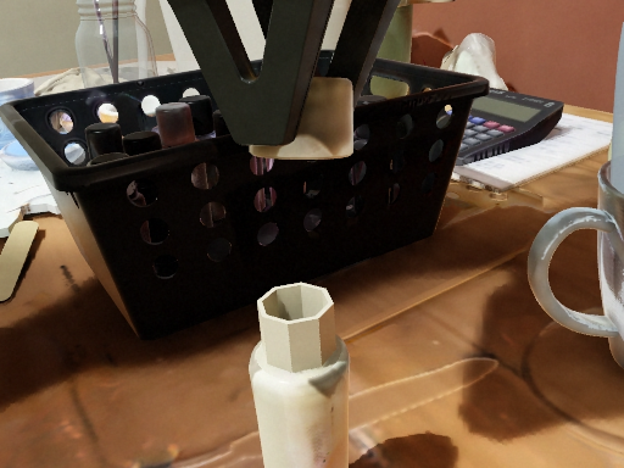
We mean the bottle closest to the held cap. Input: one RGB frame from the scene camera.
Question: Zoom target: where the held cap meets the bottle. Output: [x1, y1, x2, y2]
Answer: [160, 0, 520, 360]
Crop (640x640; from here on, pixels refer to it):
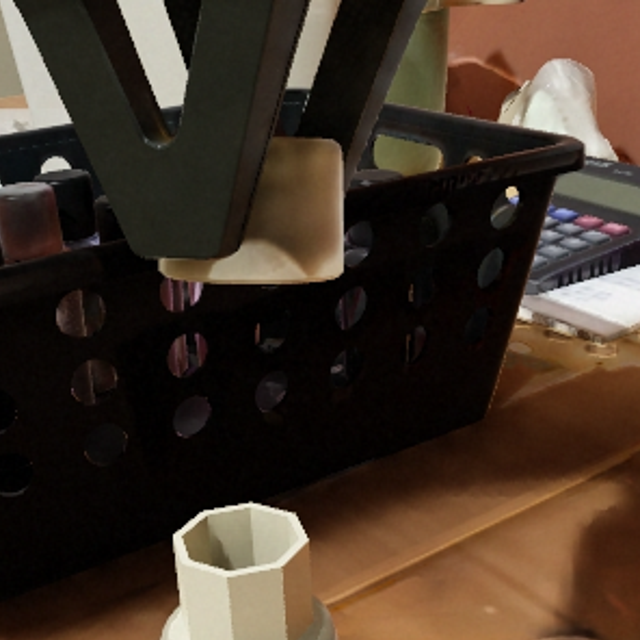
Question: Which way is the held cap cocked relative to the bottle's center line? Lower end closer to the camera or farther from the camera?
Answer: closer
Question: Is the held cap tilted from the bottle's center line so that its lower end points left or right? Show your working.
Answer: Lower end at (251, 277)
10 mm back along its center line: (251, 208)
If it were straight, that would be at (247, 210)
The difference has a component of 5.1 px right
At about 6.9 px/mm, that's 5.1 / 6.9 = 0.7 mm
Its top leans asin(0.7 / 10) = 4° that way, so its lower end points left
Answer: left
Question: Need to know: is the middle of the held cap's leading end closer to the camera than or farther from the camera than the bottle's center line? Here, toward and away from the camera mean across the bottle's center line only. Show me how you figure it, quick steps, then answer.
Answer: Lower end at (251, 277), bottle at (240, 537)
Gap along the axis ≈ 43.5 mm
Pushed straight on, it lands at (269, 530)
Its miss has a component of 4.7 px farther from the camera
Scale that way ≈ 3.21 px/mm
Offset = 4.7 / 3.21 = 1.5 mm
Answer: farther
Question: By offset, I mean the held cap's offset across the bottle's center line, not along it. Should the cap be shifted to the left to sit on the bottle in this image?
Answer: Yes
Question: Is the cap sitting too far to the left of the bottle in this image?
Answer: No
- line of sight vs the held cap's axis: 86°
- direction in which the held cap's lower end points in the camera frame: [0.00, 0.98, 0.20]
